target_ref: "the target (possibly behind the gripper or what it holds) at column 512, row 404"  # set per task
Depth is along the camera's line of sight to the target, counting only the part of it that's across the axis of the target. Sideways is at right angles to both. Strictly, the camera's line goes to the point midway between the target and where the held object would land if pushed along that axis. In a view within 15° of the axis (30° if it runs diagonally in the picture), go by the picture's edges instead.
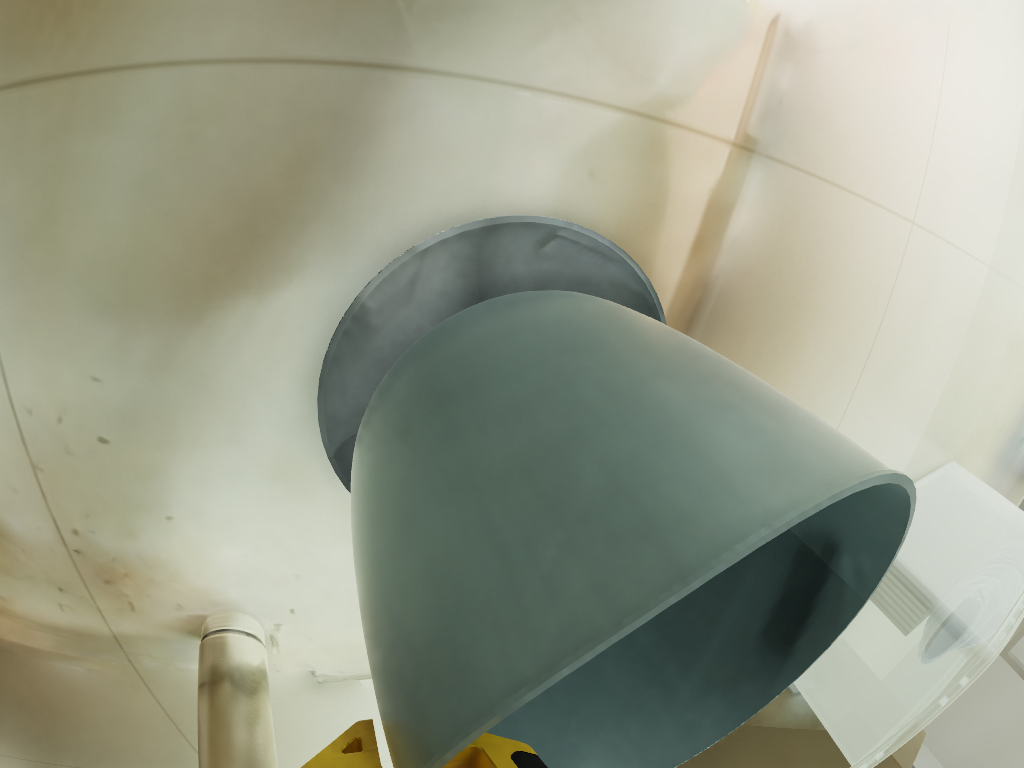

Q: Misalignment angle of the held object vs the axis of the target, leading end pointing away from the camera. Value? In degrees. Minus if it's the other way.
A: -1
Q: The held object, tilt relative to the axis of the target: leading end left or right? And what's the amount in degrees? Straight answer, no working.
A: Left, 1°
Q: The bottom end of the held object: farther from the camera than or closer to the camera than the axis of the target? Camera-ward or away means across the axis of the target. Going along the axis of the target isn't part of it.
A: Farther
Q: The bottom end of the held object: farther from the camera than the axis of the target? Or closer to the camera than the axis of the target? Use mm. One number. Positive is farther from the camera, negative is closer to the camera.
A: 13.6
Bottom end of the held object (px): (520, 445)
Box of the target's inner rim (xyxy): [323, 223, 664, 536]
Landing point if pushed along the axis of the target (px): (511, 431)
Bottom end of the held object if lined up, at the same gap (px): (521, 417)
